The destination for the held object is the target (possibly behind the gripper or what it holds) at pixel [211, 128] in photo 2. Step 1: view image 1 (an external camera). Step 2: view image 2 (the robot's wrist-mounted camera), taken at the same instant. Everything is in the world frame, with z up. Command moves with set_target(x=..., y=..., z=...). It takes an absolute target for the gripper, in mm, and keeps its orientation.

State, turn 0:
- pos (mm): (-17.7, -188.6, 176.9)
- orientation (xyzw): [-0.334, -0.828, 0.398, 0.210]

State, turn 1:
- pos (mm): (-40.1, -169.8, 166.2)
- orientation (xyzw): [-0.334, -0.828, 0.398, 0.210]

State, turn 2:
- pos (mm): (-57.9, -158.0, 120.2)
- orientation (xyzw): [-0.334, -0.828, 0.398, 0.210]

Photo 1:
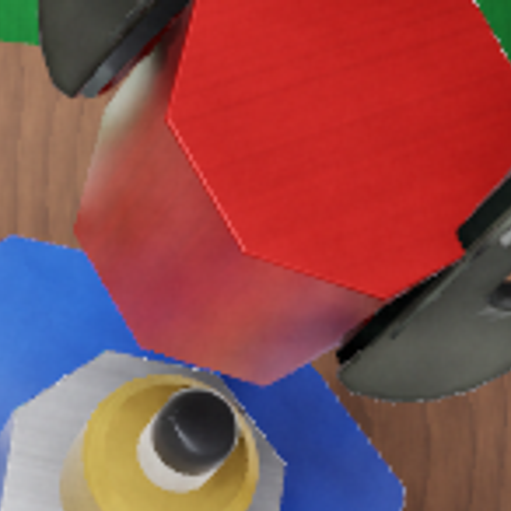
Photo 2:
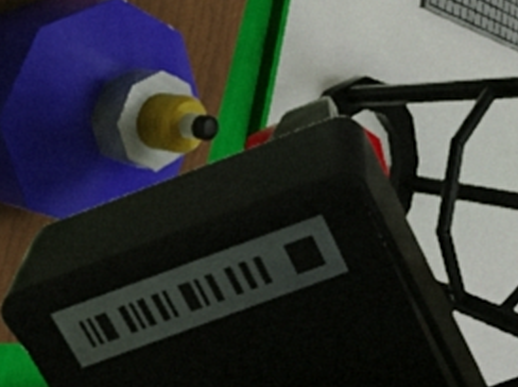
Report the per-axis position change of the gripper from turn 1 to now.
(-17.8, 11.8, -46.0)

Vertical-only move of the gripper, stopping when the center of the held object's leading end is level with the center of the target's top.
set_target(x=-57.9, y=-158.0, z=98.0)
